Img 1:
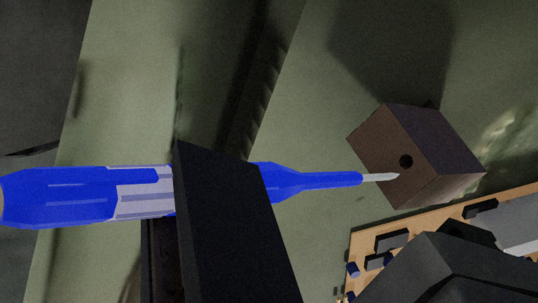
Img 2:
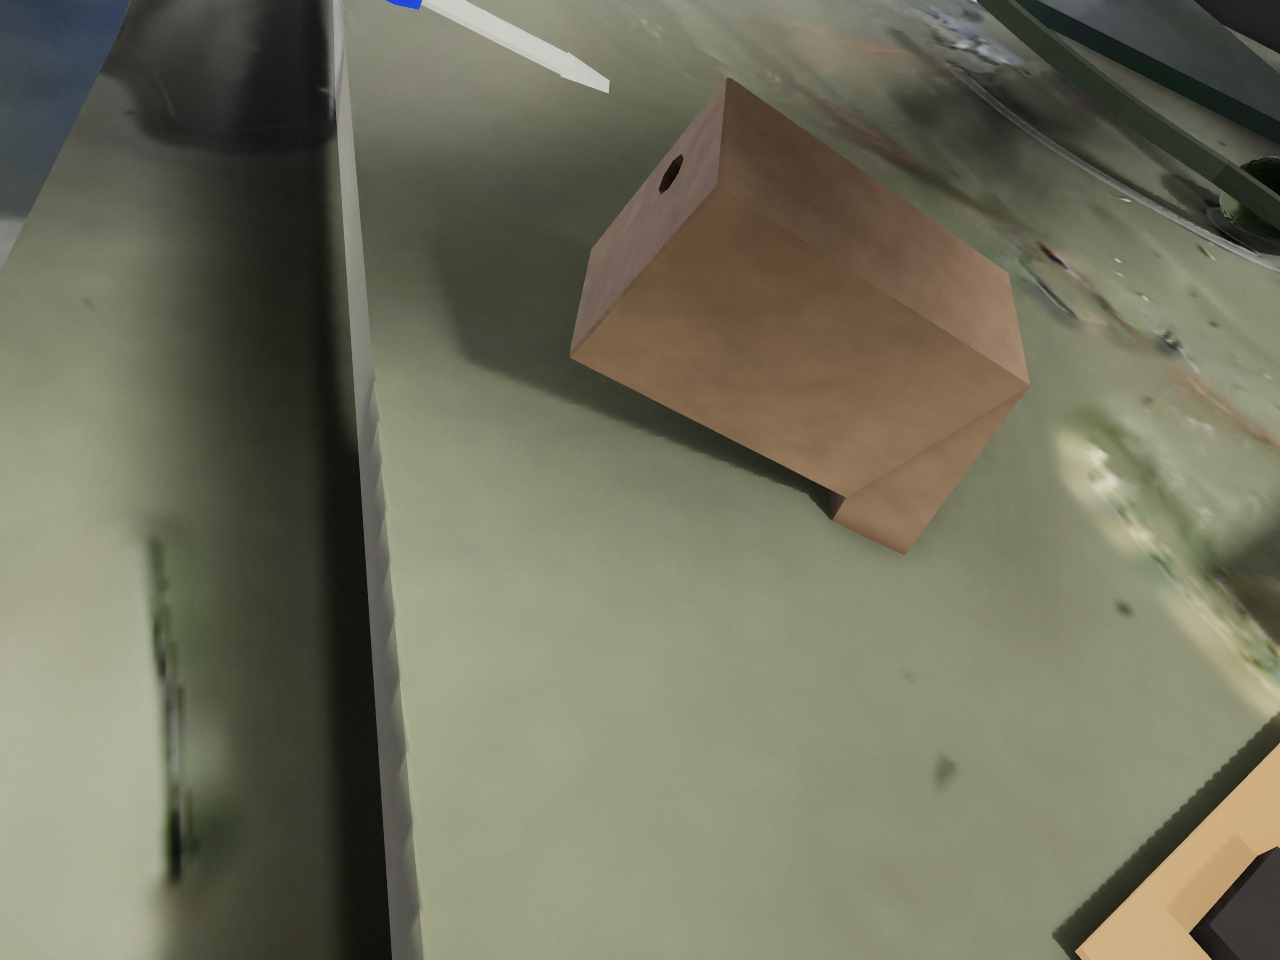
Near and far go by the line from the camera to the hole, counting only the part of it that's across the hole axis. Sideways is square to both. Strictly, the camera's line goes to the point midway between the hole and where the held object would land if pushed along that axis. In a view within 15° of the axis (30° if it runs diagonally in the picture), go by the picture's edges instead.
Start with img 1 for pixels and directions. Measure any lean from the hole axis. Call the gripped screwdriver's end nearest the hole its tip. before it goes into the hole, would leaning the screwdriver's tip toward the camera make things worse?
yes

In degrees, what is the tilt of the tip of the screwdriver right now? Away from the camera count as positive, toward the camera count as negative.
-7°

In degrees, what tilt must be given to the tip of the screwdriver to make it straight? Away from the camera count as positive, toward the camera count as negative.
+7°

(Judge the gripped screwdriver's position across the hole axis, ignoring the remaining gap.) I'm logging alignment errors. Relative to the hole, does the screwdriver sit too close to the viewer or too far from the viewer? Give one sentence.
It sits too close to the viewer.

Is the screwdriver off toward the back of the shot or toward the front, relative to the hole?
Toward the front

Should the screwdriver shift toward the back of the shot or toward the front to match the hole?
Toward the back

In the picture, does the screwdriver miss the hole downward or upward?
It misses downward in the picture.

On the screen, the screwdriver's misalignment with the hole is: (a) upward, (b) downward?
(b) downward

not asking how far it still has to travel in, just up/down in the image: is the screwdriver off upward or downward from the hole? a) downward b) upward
a
